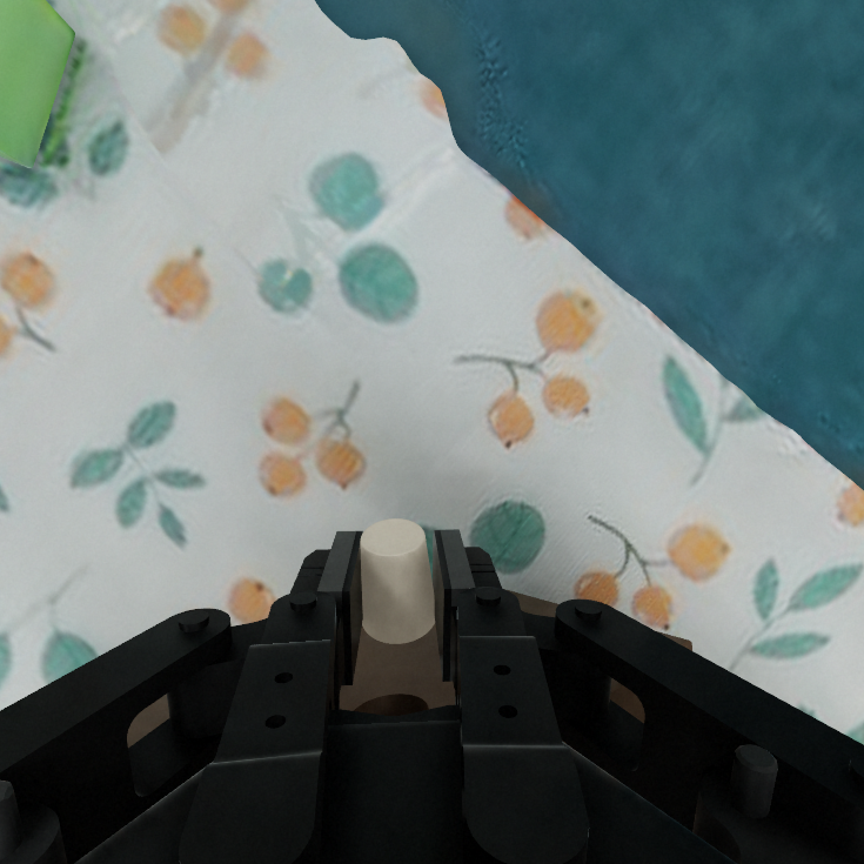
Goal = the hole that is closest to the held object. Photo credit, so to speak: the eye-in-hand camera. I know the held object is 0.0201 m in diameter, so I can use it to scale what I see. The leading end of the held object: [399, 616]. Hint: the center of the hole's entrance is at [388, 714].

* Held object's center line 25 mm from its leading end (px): [393, 541]
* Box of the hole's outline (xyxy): [347, 694, 428, 738]
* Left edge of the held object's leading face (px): [361, 622]
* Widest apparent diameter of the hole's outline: 82 px
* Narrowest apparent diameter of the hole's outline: 42 px
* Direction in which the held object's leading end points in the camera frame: [0.01, 0.87, 0.50]
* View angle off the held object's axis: 46 degrees
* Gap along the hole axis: 27.0 mm
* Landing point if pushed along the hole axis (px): [411, 711]
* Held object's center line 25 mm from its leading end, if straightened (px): [388, 525]
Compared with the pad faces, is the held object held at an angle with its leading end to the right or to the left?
Right
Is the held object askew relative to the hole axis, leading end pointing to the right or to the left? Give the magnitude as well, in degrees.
Left, 1 degree
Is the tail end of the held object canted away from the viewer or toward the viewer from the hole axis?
Toward
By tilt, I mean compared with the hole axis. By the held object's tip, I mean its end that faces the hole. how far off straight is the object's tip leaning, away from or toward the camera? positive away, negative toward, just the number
+24°
